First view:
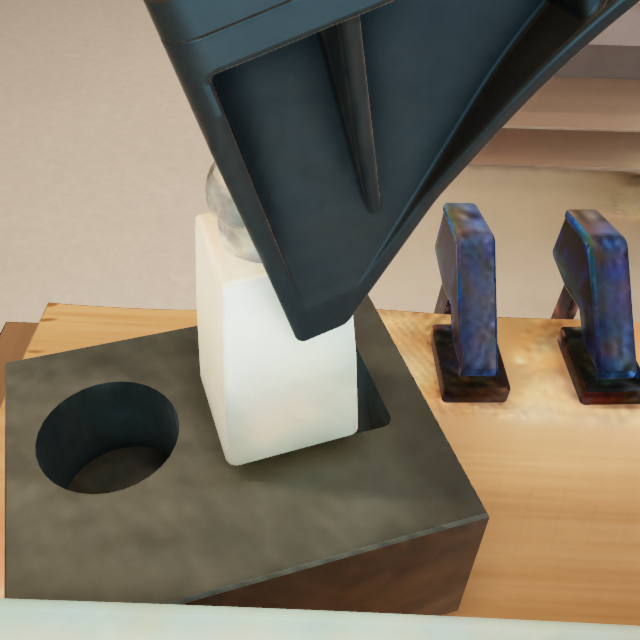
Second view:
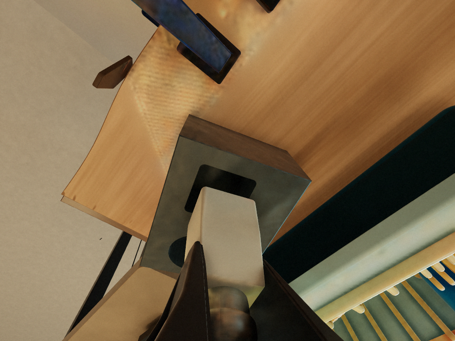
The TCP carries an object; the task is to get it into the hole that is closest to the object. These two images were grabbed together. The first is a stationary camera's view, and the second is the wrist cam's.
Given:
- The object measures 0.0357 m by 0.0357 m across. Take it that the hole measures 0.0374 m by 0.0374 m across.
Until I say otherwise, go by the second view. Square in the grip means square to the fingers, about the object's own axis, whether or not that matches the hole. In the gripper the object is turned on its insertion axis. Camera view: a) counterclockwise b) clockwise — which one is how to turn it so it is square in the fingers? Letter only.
b

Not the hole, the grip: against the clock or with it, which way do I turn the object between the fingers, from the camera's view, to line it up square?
with

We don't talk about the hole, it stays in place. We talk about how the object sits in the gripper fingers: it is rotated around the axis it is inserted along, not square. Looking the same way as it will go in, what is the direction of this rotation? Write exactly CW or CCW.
CCW

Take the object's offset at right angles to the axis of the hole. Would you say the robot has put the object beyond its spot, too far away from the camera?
Yes

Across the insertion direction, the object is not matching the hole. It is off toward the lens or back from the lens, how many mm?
Back from the lens, 11.7 mm.

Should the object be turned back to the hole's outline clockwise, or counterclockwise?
clockwise
